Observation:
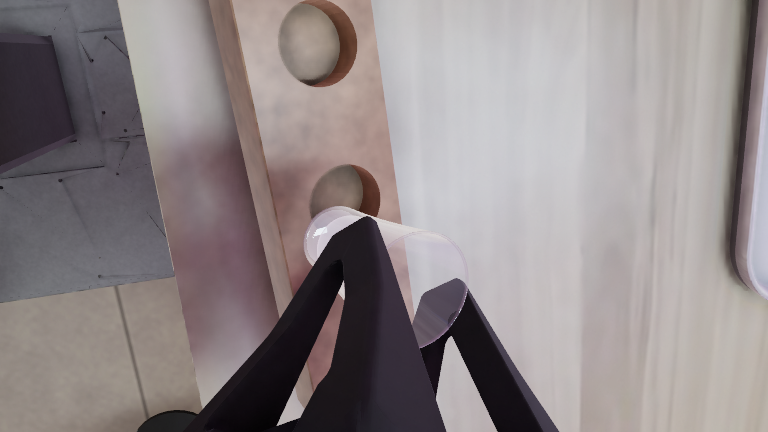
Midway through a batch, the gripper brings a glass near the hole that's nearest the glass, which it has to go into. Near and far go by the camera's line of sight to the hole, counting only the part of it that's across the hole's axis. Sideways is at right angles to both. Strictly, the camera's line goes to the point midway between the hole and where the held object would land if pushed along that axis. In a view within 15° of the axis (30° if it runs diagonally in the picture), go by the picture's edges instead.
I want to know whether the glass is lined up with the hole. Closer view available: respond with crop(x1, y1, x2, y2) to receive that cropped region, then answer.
crop(180, 80, 420, 320)
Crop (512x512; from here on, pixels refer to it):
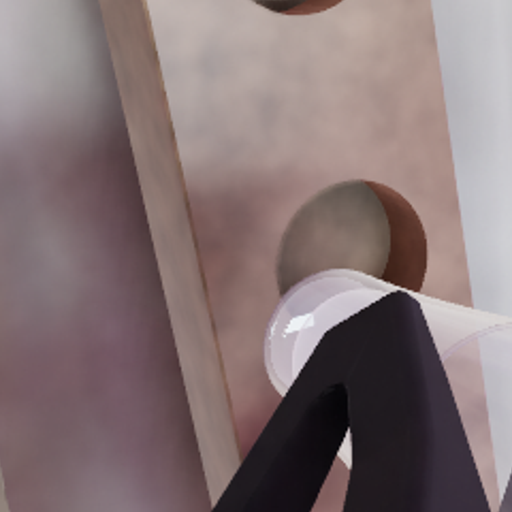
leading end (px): [329, 338]
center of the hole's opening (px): [354, 262]
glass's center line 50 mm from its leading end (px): [488, 443]
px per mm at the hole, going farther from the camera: 5.2
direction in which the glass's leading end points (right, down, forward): [-0.48, -0.23, 0.85]
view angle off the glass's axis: 29°
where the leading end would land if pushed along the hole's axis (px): [304, 323]
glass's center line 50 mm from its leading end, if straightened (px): [487, 437]
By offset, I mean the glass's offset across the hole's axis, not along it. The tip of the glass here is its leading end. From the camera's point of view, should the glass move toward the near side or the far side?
Toward the far side.
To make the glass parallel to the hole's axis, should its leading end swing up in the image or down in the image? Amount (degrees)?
down, 1°
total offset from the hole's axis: 13.4 mm
